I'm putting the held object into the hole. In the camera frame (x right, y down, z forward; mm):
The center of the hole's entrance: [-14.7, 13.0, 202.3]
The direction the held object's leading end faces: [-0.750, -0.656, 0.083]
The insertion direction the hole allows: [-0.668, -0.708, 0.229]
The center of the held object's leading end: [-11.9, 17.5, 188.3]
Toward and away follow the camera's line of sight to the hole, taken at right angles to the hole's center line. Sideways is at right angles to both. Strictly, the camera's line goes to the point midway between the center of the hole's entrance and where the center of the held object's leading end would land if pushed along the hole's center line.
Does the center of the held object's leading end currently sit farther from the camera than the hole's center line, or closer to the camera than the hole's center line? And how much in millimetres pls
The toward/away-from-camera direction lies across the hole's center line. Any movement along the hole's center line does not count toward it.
12.2 mm closer
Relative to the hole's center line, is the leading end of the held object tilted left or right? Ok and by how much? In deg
6° left
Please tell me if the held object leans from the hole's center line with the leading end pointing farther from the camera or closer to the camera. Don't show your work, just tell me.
closer
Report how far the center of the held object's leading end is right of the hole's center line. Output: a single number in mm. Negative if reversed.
-2.3
